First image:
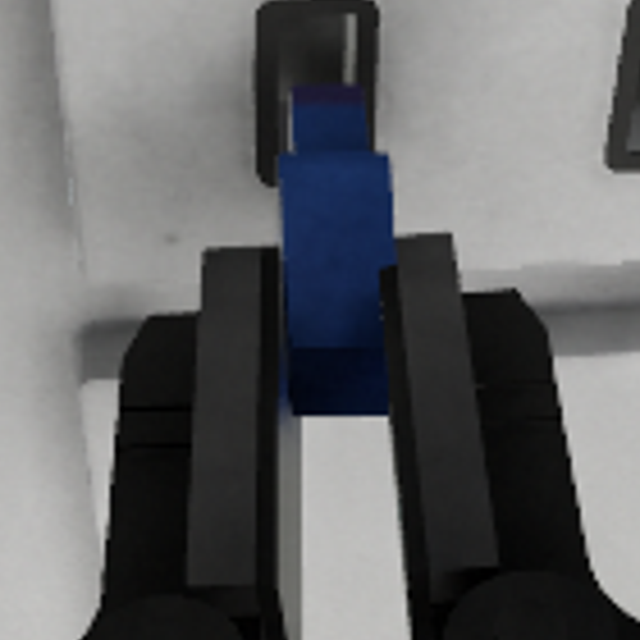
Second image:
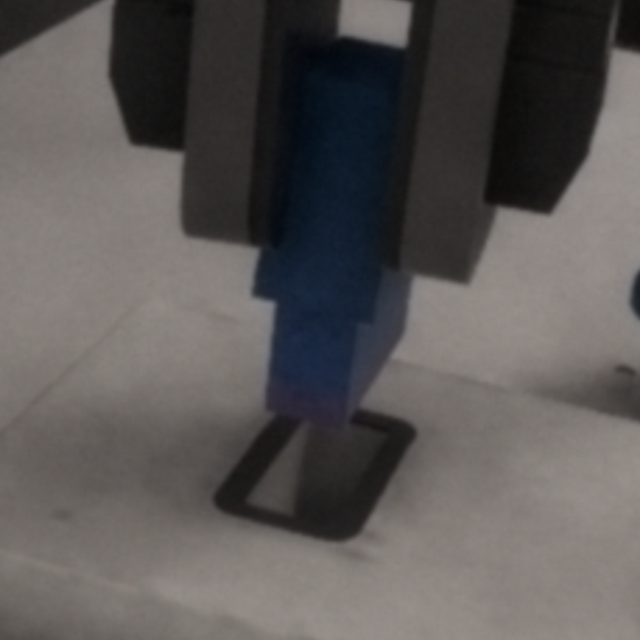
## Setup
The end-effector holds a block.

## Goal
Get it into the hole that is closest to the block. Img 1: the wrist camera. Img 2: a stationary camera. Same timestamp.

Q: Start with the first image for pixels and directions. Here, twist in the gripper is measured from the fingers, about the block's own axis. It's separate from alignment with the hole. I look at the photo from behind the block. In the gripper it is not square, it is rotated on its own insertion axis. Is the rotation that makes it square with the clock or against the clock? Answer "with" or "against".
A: against
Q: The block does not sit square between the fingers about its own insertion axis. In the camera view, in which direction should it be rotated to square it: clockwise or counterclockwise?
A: Counterclockwise
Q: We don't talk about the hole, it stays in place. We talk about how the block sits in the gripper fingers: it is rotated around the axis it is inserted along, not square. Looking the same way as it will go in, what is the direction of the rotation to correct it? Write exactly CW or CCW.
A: CCW
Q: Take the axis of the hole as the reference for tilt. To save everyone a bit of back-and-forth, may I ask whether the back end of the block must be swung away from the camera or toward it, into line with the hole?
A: Toward
